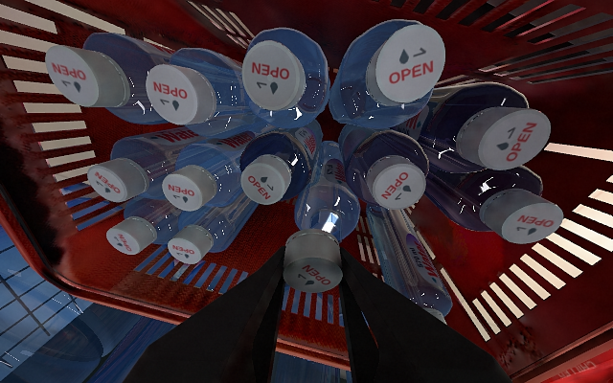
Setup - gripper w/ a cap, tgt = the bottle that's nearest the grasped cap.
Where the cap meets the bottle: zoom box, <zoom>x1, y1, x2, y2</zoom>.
<zoom>230, 160, 370, 300</zoom>
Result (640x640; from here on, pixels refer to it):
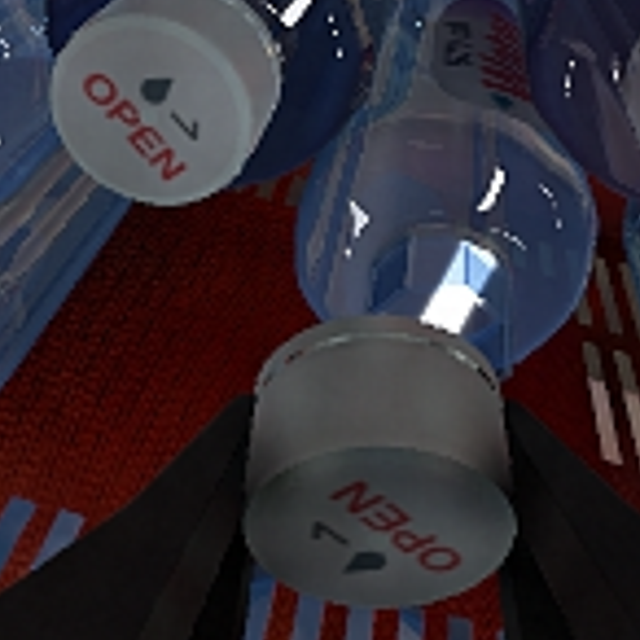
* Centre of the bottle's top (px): [436, 347]
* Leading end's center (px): [376, 401]
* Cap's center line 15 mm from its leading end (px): [378, 503]
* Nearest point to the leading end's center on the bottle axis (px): [431, 475]
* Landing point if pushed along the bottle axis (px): [392, 282]
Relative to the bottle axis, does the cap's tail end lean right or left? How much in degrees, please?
Right, 6 degrees
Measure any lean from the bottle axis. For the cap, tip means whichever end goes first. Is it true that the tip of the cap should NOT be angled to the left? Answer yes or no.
yes
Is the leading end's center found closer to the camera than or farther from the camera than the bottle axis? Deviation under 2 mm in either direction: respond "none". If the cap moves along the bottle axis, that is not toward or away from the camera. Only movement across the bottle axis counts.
Closer
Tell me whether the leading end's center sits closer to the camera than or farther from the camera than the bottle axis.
Closer
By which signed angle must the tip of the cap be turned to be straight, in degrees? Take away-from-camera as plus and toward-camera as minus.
+6°
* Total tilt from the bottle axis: 9 degrees
